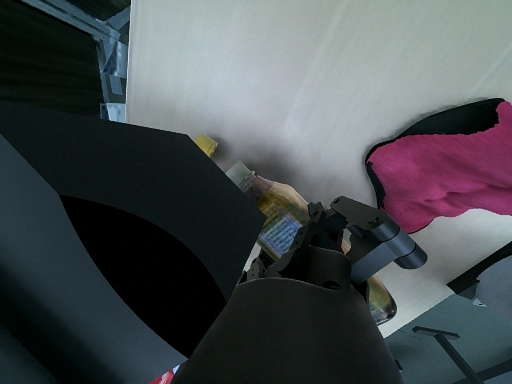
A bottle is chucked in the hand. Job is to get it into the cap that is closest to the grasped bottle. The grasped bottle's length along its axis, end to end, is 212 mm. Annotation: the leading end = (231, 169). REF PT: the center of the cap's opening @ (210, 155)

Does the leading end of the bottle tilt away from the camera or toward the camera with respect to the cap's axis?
Away

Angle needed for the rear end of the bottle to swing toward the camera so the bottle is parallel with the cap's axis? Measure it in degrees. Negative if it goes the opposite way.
-15.8

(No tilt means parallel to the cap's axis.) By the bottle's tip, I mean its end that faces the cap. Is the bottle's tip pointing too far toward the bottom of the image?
No

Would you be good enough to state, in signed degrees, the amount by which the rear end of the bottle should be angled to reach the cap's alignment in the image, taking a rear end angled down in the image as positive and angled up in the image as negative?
-14.1°
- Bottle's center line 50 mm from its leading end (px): (264, 201)
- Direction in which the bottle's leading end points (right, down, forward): [-0.70, -0.71, -0.01]
